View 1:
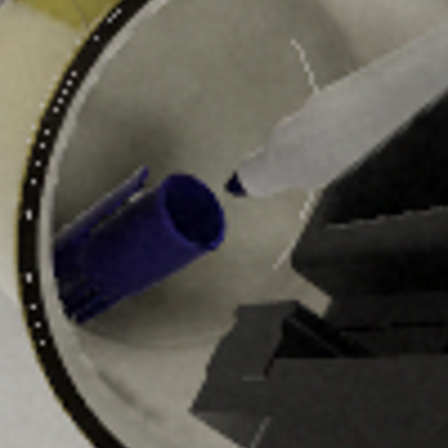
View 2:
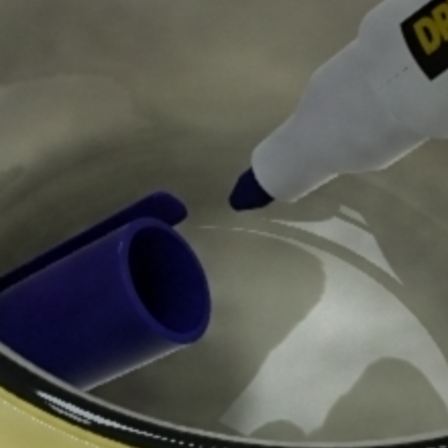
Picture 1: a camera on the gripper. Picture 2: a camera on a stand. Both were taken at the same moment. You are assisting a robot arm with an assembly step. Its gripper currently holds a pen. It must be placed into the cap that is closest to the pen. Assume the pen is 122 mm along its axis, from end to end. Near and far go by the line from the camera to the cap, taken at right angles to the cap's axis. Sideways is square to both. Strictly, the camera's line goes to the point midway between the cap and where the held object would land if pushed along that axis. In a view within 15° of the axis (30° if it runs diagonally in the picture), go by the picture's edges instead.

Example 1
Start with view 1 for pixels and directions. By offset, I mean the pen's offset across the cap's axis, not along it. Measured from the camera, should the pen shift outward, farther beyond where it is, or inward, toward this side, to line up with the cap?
Outward
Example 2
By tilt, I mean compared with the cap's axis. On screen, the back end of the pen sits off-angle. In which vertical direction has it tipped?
Down
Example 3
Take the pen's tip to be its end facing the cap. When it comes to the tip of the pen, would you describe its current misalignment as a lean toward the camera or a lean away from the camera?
Away
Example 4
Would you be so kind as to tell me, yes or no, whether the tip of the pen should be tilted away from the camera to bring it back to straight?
No
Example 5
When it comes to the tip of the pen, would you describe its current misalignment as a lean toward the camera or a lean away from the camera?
Away
